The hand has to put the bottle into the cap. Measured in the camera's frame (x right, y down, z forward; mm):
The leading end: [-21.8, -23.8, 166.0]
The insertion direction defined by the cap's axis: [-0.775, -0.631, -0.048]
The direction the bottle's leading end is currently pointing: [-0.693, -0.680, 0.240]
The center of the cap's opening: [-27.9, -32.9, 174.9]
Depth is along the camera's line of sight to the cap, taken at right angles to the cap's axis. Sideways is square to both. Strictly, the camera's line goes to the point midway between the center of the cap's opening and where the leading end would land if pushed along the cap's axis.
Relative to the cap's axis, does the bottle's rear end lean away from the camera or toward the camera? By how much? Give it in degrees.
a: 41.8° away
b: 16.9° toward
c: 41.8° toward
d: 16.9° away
b
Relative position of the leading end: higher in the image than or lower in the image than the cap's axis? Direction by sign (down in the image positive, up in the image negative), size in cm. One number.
0.29
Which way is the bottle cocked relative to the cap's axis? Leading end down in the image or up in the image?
Up
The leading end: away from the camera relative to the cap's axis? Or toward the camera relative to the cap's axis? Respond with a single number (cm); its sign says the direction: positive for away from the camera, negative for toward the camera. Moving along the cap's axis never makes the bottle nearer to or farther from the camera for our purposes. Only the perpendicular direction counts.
-0.95
